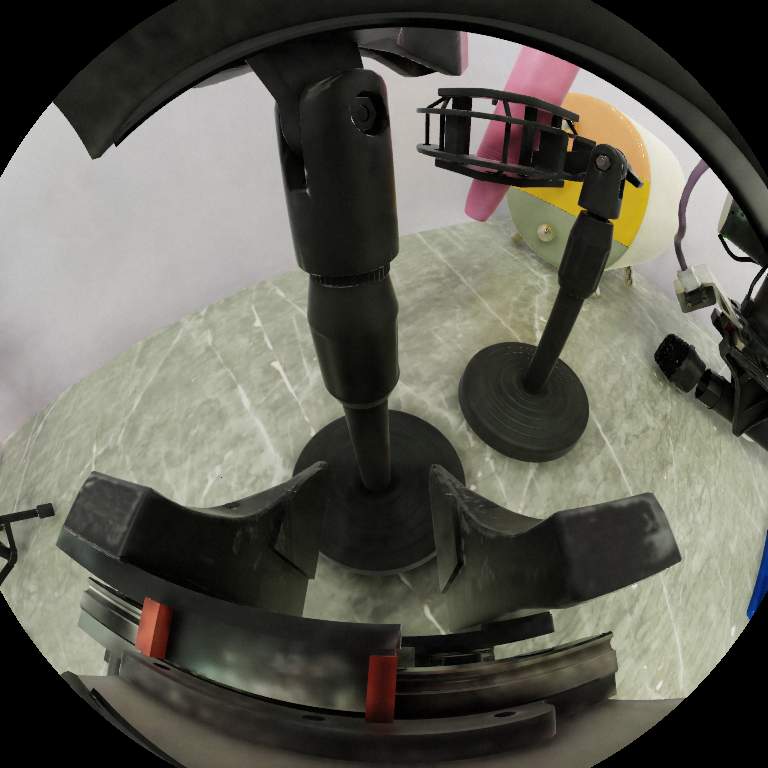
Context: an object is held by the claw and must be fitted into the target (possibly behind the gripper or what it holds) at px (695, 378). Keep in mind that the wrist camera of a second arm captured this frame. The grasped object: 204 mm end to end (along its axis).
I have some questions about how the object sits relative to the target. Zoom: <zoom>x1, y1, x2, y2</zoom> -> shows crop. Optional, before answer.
<zoom>640, 330, 740, 430</zoom>
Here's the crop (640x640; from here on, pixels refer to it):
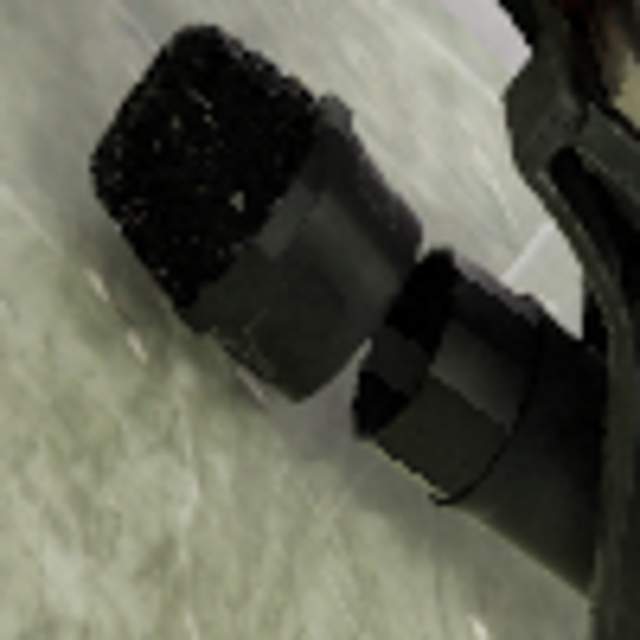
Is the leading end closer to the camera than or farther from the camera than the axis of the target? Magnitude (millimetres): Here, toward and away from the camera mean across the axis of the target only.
Can't tell exactly from this view: somewhere between 17 mm closer and 6 mm farther. A closer look or another angle would help.
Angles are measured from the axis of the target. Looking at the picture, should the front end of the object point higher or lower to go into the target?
higher
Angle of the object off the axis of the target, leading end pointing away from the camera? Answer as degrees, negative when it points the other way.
-7.8
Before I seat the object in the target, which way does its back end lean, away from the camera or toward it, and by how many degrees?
Away from the camera, by 7.8 degrees.
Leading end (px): (402, 342)
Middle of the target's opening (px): (355, 311)
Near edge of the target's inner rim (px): (372, 330)
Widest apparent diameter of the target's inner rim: 220 px
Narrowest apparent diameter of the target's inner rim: 47 px
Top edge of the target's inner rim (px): (419, 221)
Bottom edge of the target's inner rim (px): (288, 399)
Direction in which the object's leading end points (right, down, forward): [-0.72, -0.45, 0.53]
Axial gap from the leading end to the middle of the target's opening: 10 mm
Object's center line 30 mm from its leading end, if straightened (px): (504, 460)
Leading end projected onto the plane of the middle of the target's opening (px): (366, 304)
